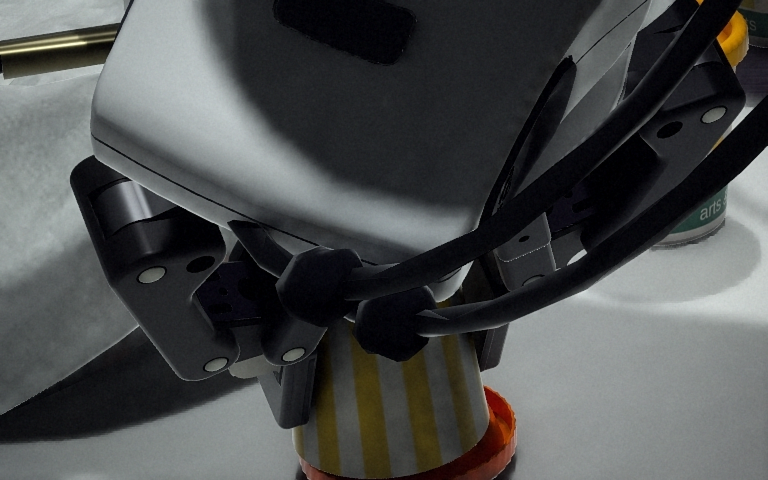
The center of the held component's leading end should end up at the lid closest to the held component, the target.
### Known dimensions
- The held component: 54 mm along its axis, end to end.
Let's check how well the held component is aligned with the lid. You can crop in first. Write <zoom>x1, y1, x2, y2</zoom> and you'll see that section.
<zoom>240, 160, 560, 480</zoom>
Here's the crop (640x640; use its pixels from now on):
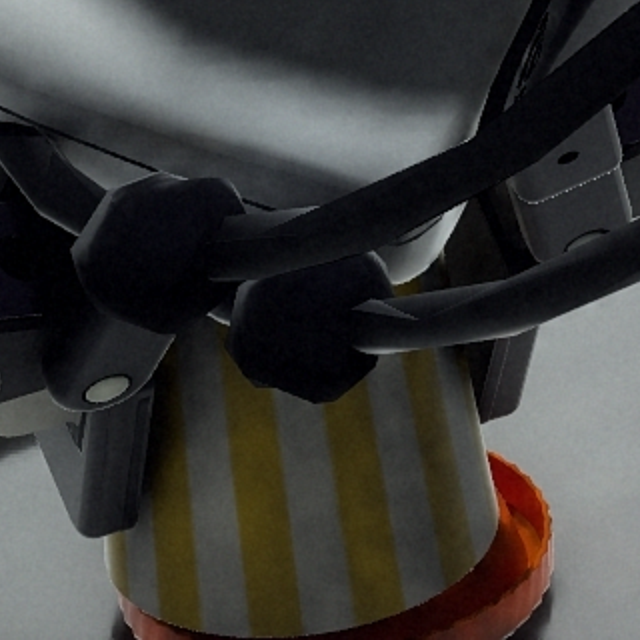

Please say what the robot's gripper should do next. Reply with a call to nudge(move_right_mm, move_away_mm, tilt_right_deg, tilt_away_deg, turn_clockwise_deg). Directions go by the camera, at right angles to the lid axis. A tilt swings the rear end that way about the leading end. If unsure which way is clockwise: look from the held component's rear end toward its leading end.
nudge(3.5, 4.6, 2, -1, 0)

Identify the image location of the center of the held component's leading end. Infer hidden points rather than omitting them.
[301, 533]

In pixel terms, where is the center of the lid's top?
[331, 527]

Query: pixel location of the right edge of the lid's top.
[510, 509]

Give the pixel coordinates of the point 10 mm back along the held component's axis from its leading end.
[291, 458]

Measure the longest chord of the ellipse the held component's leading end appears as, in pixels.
397

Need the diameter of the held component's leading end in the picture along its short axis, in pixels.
198

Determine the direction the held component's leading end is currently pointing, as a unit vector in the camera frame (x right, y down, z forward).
[0.12, 0.89, 0.44]

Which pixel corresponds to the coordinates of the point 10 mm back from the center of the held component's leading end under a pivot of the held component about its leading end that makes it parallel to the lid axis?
[294, 459]

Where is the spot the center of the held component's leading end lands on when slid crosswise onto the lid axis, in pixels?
[329, 509]

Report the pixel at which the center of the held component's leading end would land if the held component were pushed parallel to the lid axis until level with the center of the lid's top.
[303, 551]
